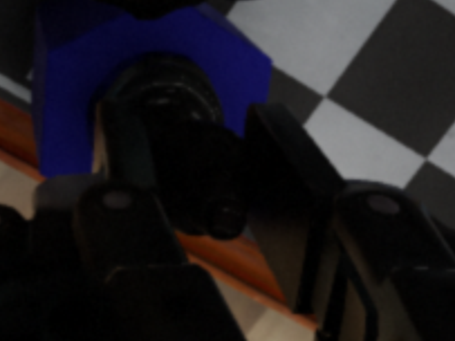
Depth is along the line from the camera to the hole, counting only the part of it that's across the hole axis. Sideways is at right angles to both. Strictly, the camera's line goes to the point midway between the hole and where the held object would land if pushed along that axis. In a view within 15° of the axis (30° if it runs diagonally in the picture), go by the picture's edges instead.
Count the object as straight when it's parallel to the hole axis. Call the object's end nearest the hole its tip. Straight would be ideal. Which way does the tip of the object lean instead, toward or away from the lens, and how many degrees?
Away from the lens, 7°
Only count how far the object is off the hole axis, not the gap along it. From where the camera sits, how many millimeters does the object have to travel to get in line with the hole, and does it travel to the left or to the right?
1.1 mm, to the left
